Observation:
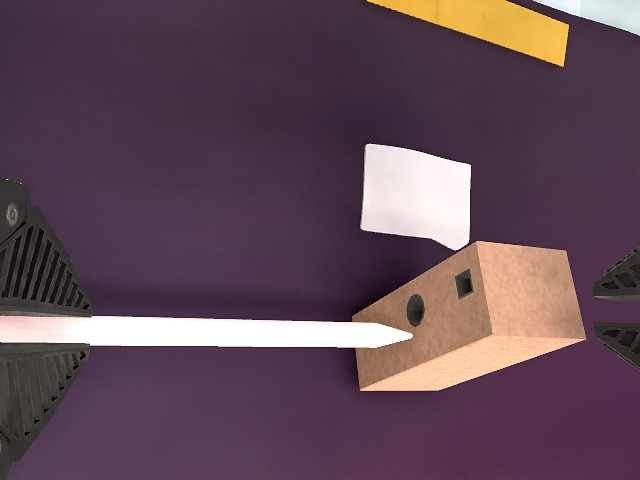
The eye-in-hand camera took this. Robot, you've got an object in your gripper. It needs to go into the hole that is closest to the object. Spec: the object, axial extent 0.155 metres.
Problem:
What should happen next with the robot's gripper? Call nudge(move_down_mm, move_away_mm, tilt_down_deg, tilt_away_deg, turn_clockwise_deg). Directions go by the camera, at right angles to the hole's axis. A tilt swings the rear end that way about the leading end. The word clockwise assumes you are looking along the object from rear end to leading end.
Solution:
nudge(-9.3, 0.6, -1, -1, 0)
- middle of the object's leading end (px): x=412, y=335
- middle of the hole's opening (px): x=415, y=310
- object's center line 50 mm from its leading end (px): x=285, y=333
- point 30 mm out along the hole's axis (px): x=343, y=306
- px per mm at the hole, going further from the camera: 1.5
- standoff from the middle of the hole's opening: 1 mm
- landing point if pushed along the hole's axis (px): x=415, y=335
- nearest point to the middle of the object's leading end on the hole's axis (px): x=412, y=310
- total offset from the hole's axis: 9 mm
